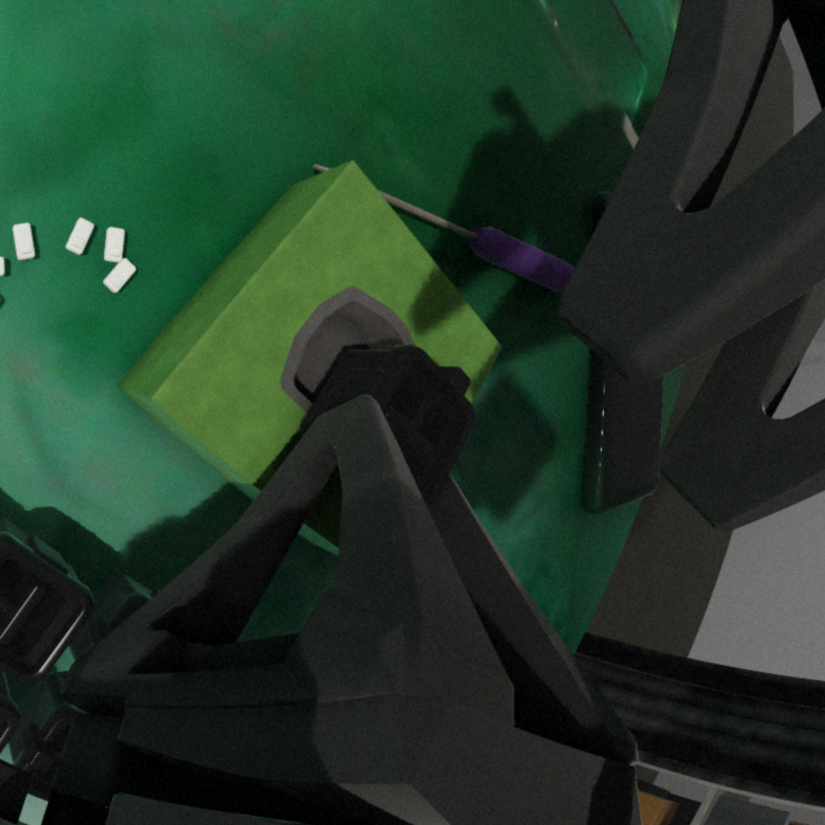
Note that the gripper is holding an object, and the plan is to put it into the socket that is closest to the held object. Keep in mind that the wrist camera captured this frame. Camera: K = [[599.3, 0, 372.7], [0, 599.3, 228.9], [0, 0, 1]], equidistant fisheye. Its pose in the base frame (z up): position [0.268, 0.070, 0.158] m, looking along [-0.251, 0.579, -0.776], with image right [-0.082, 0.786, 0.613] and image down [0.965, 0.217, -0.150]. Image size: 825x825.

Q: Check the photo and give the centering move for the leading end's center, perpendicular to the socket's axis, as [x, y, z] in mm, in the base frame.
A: [-11.2, 1.3, 0.0]

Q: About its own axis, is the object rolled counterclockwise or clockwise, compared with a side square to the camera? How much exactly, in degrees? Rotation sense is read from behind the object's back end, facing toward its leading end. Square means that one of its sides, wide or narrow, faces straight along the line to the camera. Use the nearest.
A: clockwise, 28°

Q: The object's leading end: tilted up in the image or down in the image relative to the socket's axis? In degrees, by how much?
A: down, 1°

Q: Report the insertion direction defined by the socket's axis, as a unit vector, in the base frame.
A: [0.00, 0.00, -1.00]

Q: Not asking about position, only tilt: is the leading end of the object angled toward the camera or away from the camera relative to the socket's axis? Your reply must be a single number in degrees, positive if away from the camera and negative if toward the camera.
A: -4

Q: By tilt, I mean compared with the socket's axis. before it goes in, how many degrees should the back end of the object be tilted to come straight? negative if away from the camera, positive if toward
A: +4°

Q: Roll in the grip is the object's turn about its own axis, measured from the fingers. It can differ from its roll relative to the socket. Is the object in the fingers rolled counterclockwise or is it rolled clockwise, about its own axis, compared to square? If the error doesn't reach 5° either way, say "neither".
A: neither

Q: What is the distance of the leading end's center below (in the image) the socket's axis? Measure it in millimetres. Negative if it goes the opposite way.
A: 11.2

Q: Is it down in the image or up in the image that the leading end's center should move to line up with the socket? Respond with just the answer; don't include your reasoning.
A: up

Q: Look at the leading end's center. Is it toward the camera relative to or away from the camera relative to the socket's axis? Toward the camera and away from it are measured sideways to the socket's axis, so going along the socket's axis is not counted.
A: toward

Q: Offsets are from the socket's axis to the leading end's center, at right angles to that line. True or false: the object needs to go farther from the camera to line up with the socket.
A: True

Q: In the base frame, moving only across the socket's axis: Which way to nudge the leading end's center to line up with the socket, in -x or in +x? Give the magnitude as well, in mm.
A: -x, 11.2 mm

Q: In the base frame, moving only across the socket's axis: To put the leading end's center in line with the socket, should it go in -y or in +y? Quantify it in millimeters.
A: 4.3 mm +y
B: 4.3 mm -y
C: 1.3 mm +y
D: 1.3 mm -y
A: C

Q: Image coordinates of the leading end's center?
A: x=355, y=418

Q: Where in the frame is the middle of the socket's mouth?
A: x=359, y=375

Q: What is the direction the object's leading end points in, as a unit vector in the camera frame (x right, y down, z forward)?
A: [-0.66, 0.14, 0.73]

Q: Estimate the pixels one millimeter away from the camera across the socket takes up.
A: 3.1

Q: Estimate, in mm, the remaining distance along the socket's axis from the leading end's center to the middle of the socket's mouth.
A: 1.8 mm
